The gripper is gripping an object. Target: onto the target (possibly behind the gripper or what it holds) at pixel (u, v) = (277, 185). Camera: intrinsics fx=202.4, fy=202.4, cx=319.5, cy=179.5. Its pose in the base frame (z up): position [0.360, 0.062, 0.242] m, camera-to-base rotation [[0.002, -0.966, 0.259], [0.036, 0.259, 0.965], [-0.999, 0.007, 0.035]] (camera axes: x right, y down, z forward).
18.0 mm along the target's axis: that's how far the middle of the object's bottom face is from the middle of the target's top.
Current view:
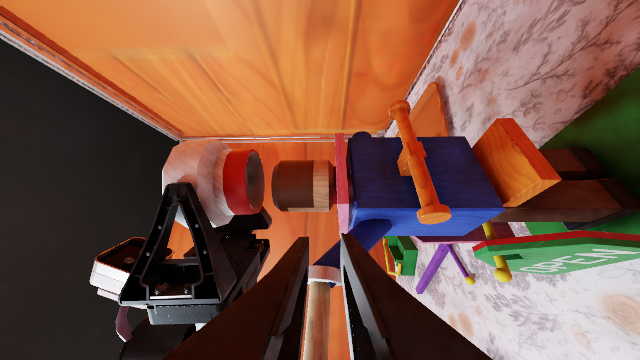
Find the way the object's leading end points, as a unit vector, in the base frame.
[0.05, 0.03, -1.00]
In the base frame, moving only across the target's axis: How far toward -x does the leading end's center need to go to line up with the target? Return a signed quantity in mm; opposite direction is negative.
+3
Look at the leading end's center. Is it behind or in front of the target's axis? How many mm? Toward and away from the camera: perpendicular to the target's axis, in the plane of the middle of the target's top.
Can't tell exactly from this view: probably between 15 mm in front and 1 mm behind. A closer look or another angle would help.
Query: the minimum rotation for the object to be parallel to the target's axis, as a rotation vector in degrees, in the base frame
[-2, 3, 0]
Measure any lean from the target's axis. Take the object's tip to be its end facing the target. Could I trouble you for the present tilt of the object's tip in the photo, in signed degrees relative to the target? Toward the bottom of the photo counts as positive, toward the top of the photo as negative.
-2°
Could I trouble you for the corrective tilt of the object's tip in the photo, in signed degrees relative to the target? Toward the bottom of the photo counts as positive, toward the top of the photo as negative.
+2°
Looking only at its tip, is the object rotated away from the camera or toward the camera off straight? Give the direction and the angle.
Away from the camera, 2°
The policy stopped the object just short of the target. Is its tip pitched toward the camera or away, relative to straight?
Its tip is pitched away from the camera.
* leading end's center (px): [256, 181]
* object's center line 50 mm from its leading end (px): [199, 184]
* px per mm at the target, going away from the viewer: 0.3
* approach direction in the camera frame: [1.00, -0.01, -0.03]
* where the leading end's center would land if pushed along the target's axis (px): [276, 181]
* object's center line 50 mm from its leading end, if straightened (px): [201, 181]
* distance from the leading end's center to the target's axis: 5 mm
